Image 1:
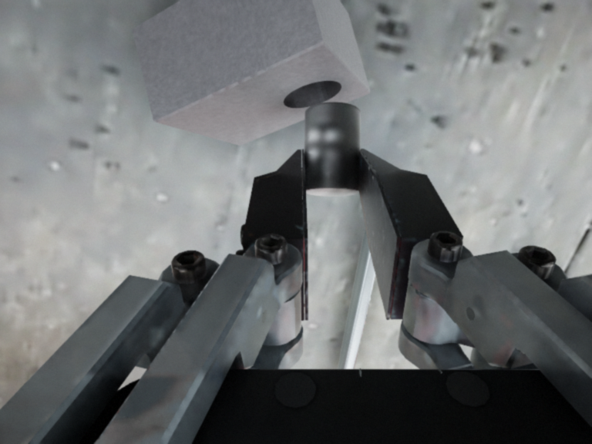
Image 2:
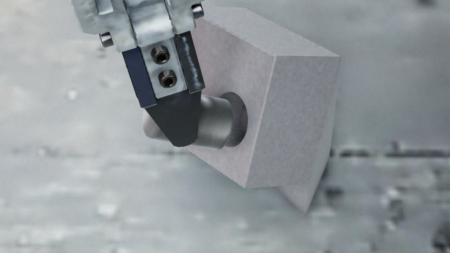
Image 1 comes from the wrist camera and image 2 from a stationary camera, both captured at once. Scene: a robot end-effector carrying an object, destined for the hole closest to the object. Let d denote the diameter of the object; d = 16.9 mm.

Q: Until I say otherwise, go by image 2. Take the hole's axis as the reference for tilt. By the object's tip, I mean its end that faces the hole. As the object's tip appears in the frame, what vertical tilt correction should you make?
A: Tip tilted up
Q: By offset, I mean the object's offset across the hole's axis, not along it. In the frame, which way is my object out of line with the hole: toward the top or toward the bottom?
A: bottom
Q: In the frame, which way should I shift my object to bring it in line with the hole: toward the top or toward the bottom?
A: top
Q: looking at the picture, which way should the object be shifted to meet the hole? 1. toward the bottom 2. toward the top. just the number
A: 2
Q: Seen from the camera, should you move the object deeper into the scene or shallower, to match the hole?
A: Deeper
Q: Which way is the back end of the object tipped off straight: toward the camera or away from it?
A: The back end is tipped away from the camera.
